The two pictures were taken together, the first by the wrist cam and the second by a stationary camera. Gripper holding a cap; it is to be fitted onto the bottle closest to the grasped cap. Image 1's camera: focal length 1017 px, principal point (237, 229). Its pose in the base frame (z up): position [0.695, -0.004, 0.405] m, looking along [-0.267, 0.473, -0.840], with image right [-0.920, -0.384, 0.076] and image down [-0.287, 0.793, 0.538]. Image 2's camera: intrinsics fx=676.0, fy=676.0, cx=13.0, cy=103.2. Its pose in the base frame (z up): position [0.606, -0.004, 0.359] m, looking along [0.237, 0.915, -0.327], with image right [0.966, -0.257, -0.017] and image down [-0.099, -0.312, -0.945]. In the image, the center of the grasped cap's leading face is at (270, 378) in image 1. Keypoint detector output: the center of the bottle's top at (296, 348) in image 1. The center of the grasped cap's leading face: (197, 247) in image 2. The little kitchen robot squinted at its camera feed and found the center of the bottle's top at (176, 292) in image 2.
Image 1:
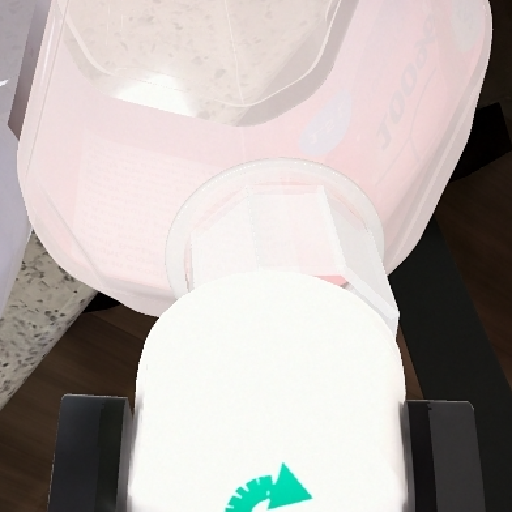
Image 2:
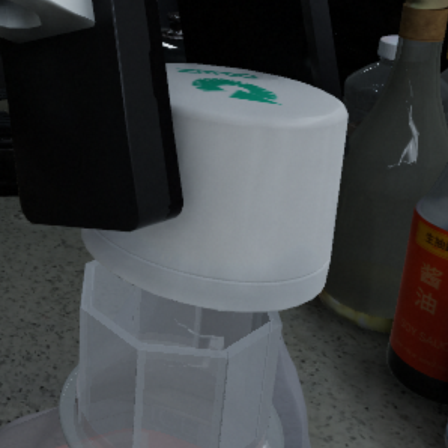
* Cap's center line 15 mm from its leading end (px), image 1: (270, 466)
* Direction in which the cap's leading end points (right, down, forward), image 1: [0.03, -0.54, 0.84]
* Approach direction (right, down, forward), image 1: [-0.08, -0.54, 0.84]
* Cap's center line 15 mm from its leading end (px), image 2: (213, 146)
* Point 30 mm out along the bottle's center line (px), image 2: (191, 87)
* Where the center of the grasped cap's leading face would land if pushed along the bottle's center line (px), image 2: (195, 282)
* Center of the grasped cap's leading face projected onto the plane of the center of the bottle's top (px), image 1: (265, 349)
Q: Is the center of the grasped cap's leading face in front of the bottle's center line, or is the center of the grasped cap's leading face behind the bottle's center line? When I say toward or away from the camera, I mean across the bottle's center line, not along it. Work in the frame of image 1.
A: In front
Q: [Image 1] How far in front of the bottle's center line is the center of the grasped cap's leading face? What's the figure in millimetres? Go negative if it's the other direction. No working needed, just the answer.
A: 1
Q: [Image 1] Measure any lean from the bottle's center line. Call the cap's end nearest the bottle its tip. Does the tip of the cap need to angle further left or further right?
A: Further left
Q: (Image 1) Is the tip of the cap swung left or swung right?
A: It's swung right.
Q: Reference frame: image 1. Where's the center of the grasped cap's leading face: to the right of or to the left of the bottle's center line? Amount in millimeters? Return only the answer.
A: 4 mm left
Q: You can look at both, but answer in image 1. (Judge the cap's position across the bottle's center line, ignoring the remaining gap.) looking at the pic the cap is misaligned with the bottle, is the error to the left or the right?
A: to the left
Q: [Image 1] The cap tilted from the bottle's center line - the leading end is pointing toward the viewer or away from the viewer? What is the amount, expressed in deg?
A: 1.0 degrees away
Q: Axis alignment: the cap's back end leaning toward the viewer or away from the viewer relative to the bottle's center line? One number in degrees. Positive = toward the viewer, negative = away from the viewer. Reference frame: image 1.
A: 1.0
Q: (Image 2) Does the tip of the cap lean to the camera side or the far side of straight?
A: It leans to the camera side, by 4.8°.
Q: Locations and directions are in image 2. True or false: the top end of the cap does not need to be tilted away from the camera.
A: True
